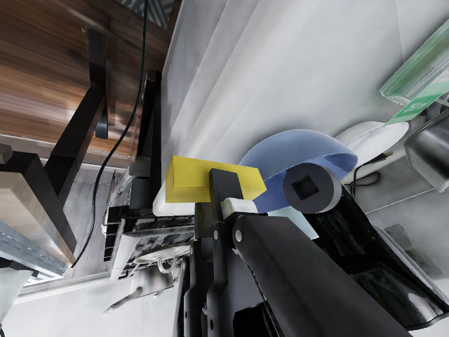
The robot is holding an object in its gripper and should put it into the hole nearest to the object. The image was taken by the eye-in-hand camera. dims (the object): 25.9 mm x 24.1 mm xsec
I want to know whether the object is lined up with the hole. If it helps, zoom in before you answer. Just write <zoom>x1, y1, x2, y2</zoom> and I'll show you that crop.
<zoom>100, 90, 340, 330</zoom>
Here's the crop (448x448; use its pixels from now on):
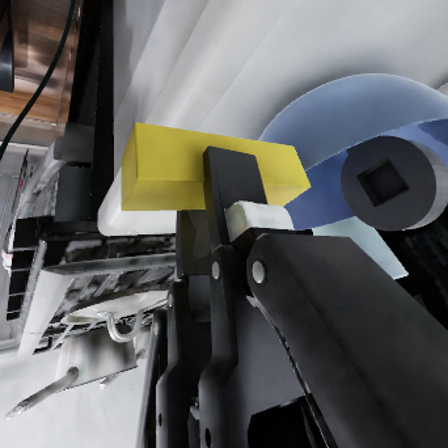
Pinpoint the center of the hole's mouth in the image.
[380, 182]
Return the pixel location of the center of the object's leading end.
[286, 178]
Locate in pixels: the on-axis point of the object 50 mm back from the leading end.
[201, 172]
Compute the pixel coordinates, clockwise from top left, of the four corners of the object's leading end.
[266, 171], [294, 145], [311, 186], [279, 209]
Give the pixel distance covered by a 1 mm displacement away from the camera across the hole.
1.4
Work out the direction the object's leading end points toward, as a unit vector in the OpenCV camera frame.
[0.85, 0.11, 0.52]
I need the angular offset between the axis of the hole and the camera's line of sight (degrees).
29.1°
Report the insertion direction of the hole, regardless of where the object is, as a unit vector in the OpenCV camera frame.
[0.85, 0.10, 0.52]
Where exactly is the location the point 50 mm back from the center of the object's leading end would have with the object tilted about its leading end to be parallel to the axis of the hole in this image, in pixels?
[201, 174]
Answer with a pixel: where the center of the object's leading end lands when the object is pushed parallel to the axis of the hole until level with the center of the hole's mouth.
[385, 182]
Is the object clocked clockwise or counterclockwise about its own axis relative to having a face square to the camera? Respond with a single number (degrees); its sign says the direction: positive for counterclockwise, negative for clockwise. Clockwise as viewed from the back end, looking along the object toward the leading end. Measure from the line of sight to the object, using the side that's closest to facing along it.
32.1
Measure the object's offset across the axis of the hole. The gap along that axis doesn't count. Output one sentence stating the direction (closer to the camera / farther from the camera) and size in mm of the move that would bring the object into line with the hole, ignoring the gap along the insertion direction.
Move it 3.7 mm farther from the camera.
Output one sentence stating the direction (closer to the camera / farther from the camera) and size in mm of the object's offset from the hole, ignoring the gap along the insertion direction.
The object is 3.7 mm closer to the camera.
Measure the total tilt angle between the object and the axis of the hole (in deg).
0.9°
